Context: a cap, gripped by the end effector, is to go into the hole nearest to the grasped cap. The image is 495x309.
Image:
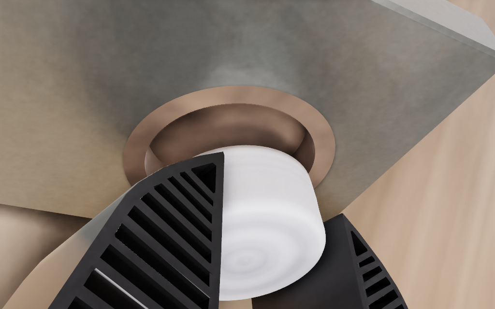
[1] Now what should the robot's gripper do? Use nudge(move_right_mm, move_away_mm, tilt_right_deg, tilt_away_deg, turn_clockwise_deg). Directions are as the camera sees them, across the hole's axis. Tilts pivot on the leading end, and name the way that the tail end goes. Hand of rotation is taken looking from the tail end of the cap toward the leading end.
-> nudge(0.2, -7.9, -3, 5, 0)
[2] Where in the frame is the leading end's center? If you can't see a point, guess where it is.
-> (234, 202)
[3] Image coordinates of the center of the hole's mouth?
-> (231, 165)
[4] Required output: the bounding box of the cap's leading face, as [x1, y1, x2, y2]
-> [153, 144, 311, 248]
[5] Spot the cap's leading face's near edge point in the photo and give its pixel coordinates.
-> (227, 145)
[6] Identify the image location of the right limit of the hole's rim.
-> (315, 156)
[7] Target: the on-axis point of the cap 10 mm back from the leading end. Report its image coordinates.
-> (241, 244)
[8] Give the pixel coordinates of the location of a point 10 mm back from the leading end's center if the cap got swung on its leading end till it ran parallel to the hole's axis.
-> (238, 247)
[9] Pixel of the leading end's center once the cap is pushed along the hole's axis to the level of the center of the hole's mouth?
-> (232, 189)
